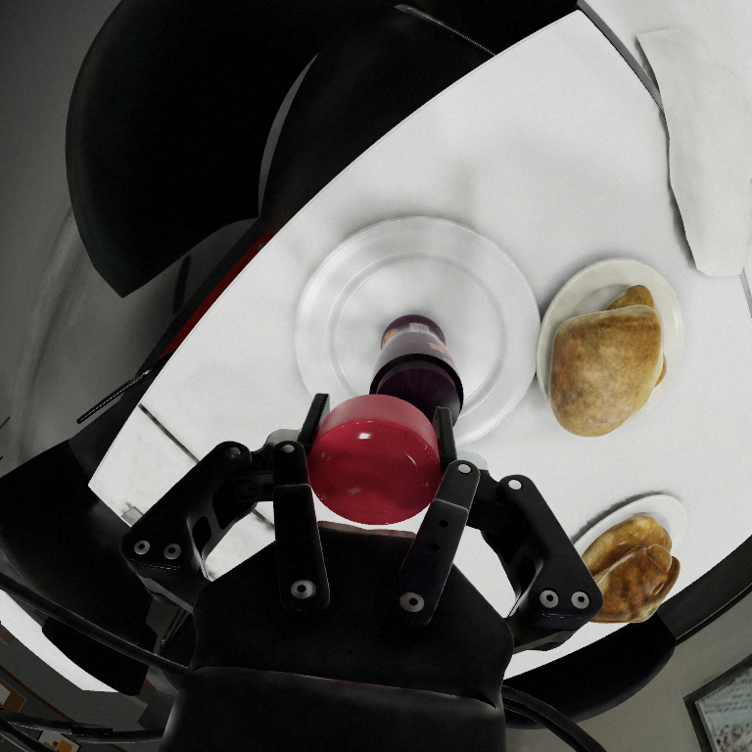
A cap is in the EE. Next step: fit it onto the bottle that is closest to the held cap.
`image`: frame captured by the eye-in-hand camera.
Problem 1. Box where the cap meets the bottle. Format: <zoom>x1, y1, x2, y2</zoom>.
<zoom>290, 270, 570, 550</zoom>
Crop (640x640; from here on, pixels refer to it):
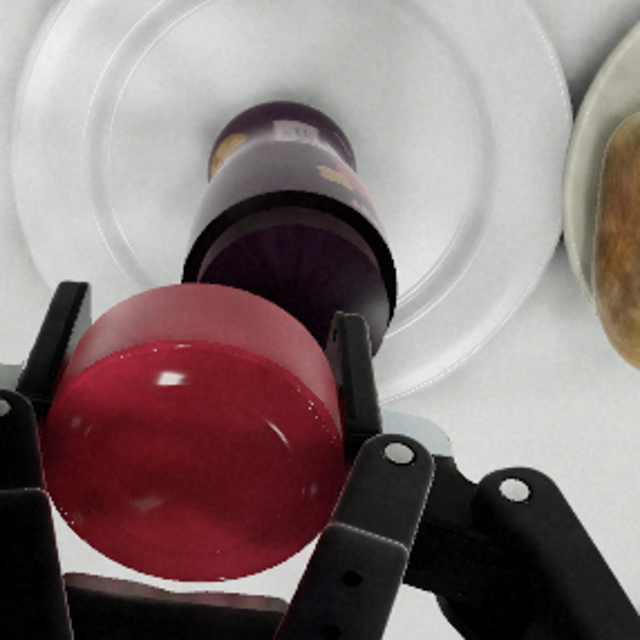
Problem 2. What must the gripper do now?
Shift the cap 17 mm right and 3 mm toward the camera. Then push it straight on.
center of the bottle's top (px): (290, 317)
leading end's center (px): (199, 405)
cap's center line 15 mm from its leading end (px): (193, 454)
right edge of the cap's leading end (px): (336, 410)
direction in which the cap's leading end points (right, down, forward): [0.07, -0.37, 0.92]
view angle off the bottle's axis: 26.7°
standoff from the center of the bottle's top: 32 mm
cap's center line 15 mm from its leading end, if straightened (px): (193, 453)
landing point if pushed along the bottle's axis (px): (210, 326)
